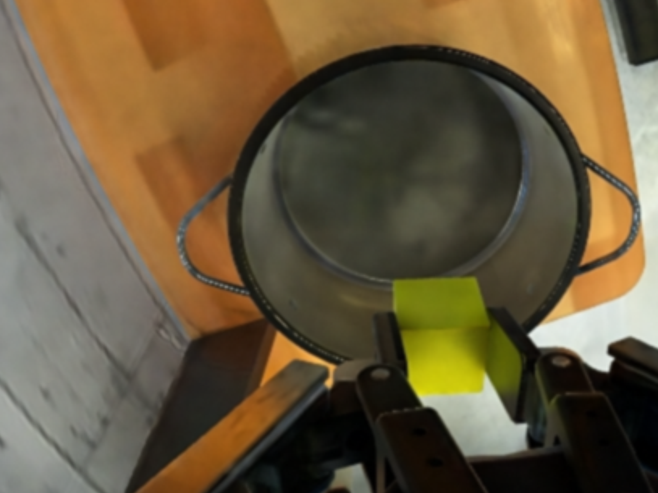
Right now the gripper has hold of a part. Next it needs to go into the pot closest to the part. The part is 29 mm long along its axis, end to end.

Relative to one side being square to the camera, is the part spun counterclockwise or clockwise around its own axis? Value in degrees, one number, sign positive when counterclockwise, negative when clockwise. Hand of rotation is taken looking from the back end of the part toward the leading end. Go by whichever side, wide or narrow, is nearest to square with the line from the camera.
-10

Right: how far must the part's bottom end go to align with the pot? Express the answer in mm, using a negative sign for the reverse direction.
-2.4

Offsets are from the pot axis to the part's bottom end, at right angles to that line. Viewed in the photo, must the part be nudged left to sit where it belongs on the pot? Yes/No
Yes

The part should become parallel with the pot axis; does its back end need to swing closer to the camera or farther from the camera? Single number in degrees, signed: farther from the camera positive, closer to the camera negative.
-1

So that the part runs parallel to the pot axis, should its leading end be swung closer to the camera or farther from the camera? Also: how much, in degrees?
1° farther

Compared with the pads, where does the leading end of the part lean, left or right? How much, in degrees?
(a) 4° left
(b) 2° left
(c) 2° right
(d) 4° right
d

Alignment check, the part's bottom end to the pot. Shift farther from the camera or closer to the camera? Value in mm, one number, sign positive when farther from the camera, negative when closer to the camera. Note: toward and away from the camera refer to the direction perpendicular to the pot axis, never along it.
-29.8

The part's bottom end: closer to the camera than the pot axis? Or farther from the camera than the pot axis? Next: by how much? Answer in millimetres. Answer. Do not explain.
29.8 mm farther
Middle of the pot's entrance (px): [413, 237]
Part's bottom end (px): [433, 310]
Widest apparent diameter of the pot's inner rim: 341 px
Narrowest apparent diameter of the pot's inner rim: 307 px
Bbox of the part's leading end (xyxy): [393, 276, 475, 342]
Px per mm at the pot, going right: 2.9
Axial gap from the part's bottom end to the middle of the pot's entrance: 2.9 mm
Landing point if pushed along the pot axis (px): [432, 306]
